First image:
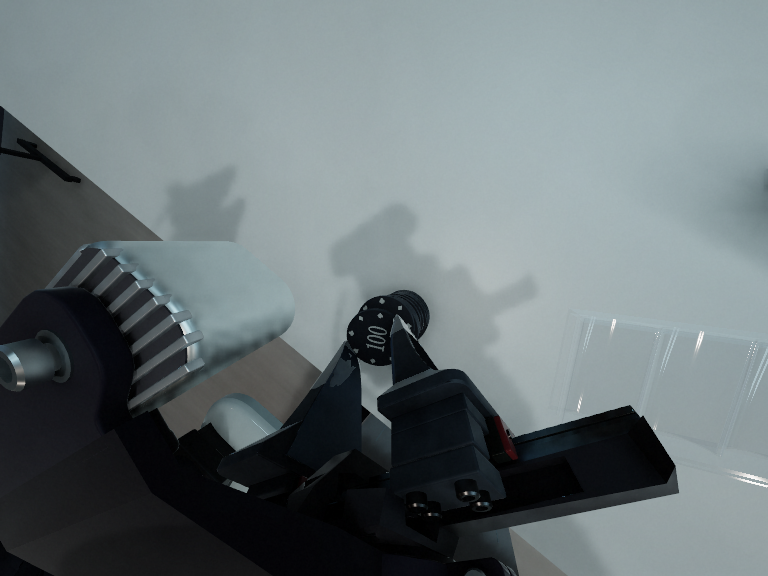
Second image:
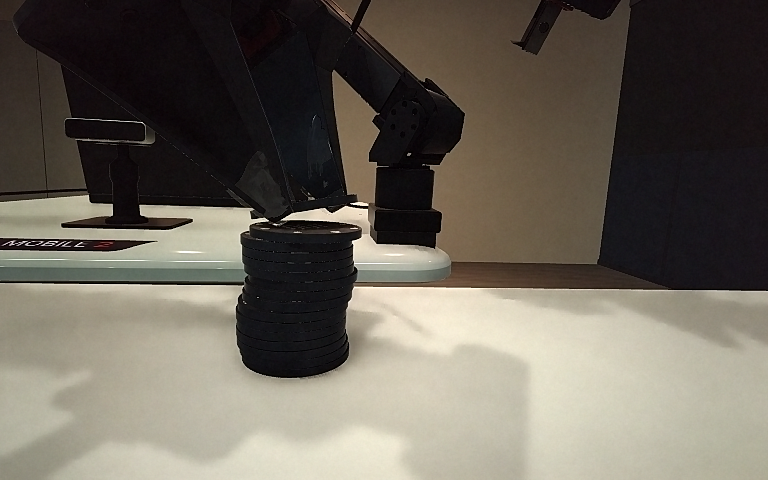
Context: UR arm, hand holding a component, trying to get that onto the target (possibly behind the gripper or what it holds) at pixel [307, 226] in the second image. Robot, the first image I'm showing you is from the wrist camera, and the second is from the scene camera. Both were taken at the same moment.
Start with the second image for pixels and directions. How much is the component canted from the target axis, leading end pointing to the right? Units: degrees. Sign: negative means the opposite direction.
11

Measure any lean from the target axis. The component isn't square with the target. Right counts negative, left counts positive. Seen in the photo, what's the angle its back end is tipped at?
11°

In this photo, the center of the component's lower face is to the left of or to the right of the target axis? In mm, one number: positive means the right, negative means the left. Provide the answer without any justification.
0

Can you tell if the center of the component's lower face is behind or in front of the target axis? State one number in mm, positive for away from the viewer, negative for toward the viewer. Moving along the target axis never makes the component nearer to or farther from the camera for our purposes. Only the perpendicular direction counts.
6

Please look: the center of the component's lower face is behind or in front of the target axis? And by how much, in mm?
6 mm behind

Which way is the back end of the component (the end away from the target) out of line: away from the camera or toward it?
Away from the camera

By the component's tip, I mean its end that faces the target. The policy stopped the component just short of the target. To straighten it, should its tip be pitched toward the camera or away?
Its tip should be pitched away from the camera.
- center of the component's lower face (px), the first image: [377, 336]
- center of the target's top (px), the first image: [384, 325]
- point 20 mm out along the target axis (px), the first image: [372, 335]
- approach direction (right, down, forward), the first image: [0.32, -0.13, 0.94]
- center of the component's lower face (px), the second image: [306, 210]
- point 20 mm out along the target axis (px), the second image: [308, 168]
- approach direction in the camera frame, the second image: [-0.05, 0.99, 0.15]
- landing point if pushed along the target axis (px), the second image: [305, 224]
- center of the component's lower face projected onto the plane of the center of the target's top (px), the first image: [380, 334]

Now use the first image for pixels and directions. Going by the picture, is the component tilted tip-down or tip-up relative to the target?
tip-up

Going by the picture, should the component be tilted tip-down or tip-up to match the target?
tip-down
